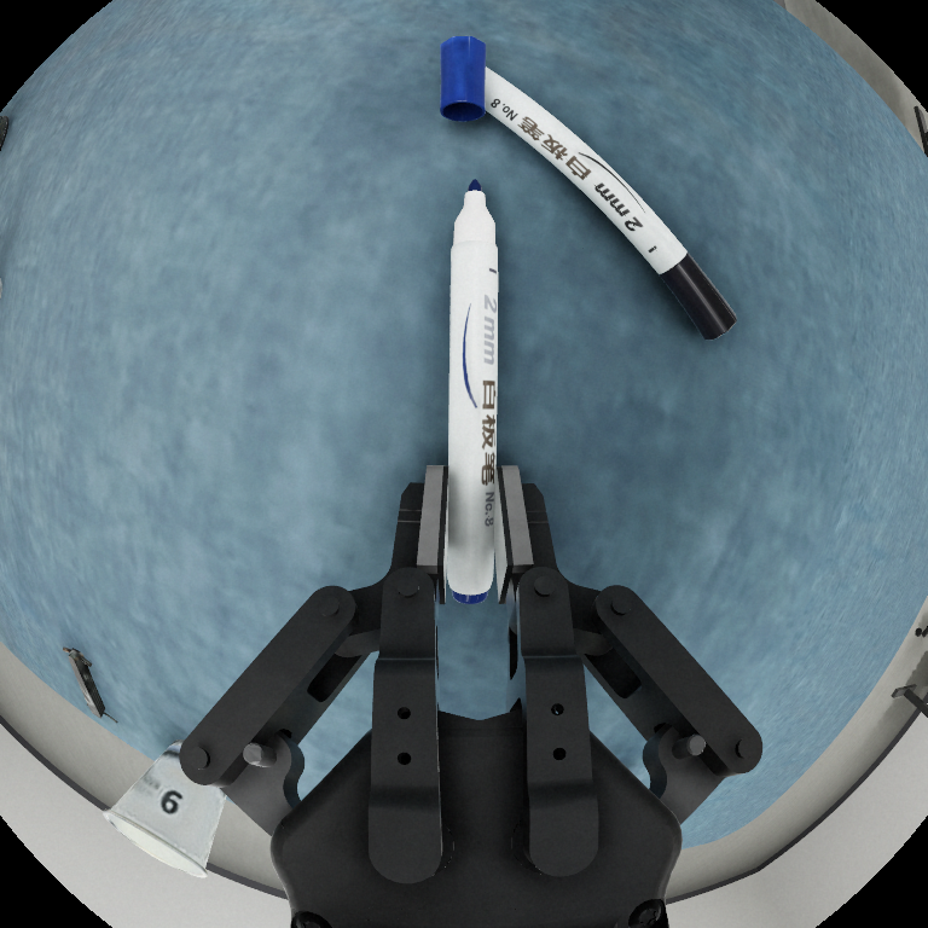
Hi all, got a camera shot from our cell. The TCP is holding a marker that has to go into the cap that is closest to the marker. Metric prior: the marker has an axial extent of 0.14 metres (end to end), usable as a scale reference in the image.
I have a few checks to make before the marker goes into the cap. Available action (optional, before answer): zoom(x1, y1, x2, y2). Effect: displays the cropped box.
zoom(390, 60, 630, 300)
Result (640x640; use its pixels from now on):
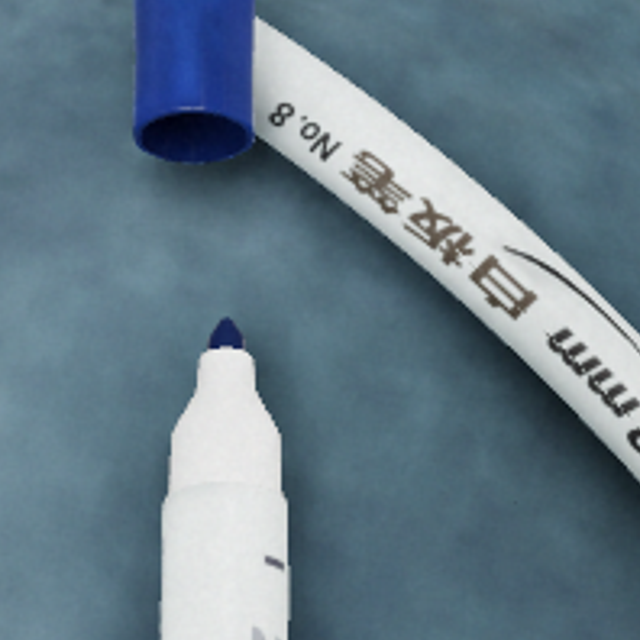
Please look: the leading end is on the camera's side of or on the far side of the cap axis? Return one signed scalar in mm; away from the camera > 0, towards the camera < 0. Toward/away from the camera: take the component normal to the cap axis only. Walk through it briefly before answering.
Leading end at (226, 320), cap at (193, 138)
Gap along the axis ≈ 24.4 mm
Pushed straight in, it lands at (226, 161)
Its miss has a component of 22.8 px away from the camera
Scale that way ≈ 3.58 px/mm
Offset = 22.8 / 3.58 = 6.4 mm
=> 6.4
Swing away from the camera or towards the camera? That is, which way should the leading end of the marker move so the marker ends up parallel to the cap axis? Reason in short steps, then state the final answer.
If it were straight, the marker would be seen about 69° from end-on
It's seen about 59° from end-on
Its tail end leans 69 - 59 = 10° towards the camera, so its leading end points away from the camera
=> Towards
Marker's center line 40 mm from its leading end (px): (224, 614)
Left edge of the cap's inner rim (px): (139, 138)
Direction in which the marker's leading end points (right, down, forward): [0.01, -0.99, -0.16]
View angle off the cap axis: 59°
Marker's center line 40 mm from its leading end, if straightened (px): (225, 624)
